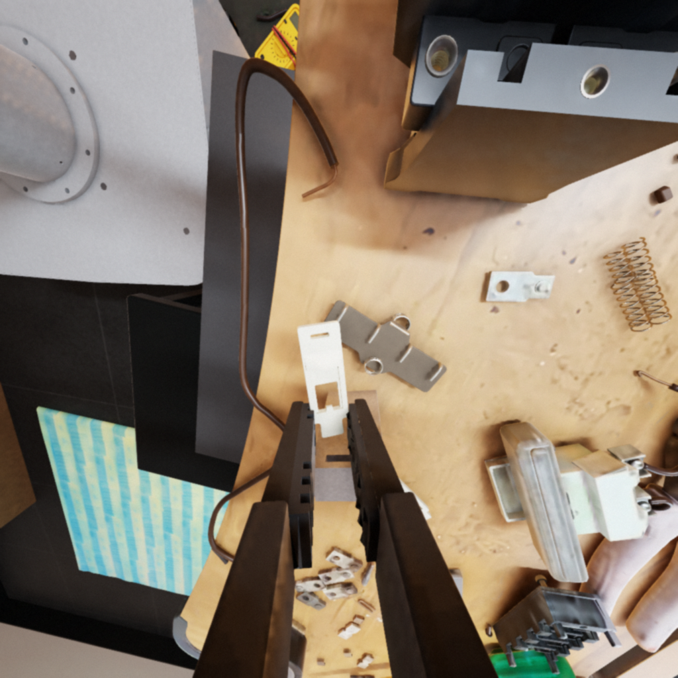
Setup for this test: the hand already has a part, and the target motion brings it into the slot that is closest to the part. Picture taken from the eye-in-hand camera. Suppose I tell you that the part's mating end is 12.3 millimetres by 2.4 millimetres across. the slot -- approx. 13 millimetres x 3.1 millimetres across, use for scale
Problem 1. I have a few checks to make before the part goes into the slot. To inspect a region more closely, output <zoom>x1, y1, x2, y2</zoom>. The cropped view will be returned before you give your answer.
<zoom>200, 270, 420, 490</zoom>
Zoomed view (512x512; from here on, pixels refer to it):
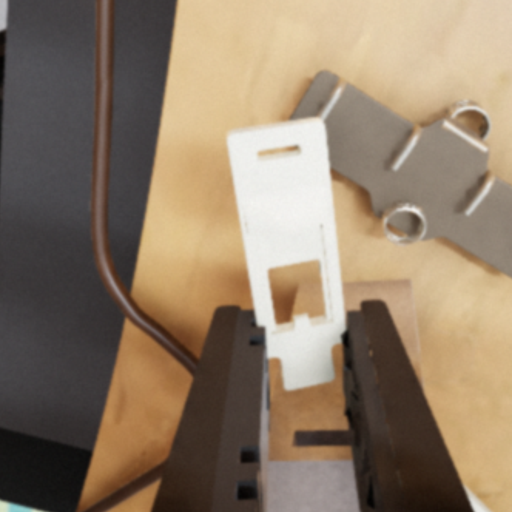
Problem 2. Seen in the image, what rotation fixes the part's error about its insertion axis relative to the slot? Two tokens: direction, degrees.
clockwise 16
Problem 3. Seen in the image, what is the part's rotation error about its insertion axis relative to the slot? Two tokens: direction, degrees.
anticlockwise 16
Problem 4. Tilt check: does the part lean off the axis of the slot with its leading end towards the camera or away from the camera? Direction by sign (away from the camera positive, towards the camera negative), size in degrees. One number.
1
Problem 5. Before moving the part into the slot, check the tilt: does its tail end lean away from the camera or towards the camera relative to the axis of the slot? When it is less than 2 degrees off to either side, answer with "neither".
neither
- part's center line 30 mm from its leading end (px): (283, 193)
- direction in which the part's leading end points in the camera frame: [0.10, 0.94, 0.32]
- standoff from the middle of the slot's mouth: 11.3 mm
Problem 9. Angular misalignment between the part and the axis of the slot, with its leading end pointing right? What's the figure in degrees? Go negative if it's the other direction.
0
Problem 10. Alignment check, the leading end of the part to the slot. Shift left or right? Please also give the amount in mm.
right, 2.7 mm
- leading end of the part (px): (309, 381)
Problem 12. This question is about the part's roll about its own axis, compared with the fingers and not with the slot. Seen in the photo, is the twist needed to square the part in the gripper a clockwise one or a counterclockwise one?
It's a clockwise twist.
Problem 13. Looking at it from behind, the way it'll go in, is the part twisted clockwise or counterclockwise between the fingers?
counterclockwise
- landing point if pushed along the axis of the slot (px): (317, 441)
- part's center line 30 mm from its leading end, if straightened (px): (283, 192)
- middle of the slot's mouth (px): (334, 437)
